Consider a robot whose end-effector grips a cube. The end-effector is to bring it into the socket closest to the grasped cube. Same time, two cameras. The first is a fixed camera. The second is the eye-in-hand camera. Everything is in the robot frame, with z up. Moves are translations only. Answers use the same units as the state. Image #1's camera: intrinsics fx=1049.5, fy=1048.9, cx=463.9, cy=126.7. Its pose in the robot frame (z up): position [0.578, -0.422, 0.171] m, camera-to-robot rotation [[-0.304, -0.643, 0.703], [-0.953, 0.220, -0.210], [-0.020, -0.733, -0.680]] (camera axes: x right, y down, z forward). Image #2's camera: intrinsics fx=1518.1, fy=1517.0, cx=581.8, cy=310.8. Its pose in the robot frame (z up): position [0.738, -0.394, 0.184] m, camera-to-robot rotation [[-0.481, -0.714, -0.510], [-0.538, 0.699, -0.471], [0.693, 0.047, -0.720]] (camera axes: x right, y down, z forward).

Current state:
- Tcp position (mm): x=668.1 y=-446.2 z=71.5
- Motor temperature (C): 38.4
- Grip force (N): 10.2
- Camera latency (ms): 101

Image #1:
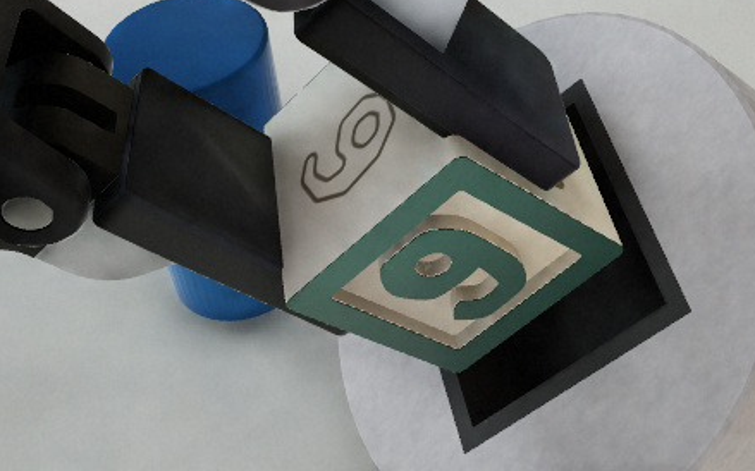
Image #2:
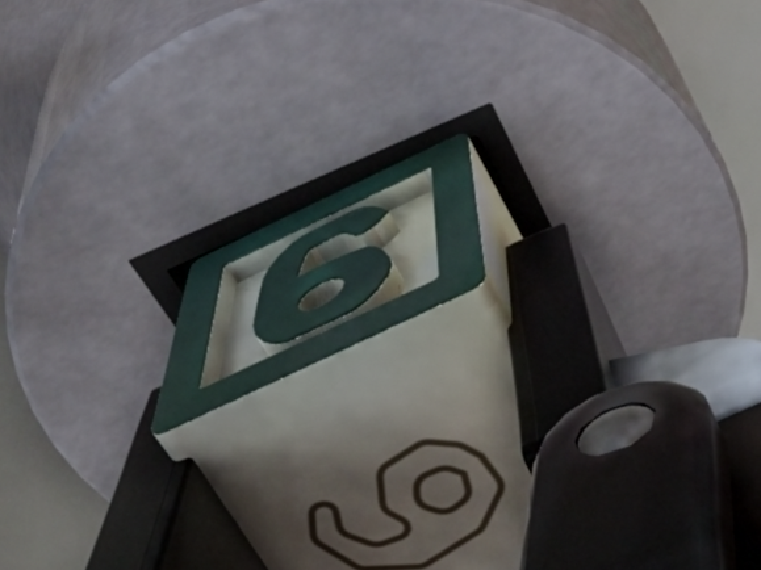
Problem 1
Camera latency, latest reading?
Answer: 101 ms
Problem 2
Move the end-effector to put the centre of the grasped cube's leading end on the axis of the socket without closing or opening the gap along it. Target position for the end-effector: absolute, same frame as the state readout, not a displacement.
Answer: x=665.0 y=-444.7 z=69.6
